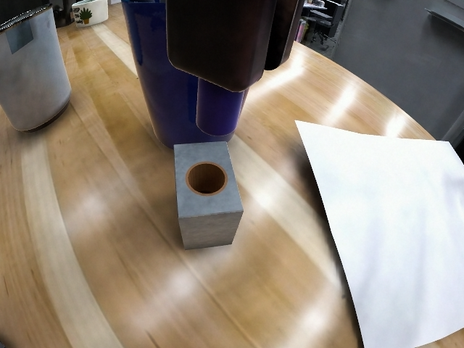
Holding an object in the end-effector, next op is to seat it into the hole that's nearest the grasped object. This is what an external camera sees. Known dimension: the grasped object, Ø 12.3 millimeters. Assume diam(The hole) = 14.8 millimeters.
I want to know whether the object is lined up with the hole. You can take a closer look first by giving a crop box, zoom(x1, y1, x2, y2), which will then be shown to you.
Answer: zoom(110, 80, 290, 260)
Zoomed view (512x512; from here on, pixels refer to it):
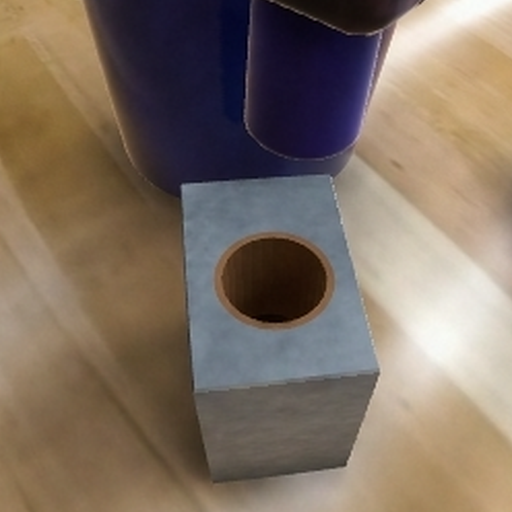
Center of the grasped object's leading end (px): x=302, y=123
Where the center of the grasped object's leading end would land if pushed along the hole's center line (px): x=288, y=280
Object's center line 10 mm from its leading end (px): x=313, y=45
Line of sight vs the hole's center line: 36 degrees
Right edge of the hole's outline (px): x=327, y=281
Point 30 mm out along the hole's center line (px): x=284, y=110
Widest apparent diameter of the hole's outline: 106 px
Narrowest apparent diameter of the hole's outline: 85 px
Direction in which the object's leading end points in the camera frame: [-0.15, 0.60, 0.78]
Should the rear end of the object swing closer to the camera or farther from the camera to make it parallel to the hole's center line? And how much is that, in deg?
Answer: 0 degrees
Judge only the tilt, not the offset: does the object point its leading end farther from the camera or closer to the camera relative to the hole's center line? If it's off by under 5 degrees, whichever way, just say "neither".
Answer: neither
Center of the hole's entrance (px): x=274, y=278
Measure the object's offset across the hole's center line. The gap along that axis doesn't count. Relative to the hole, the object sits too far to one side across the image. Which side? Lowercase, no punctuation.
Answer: right
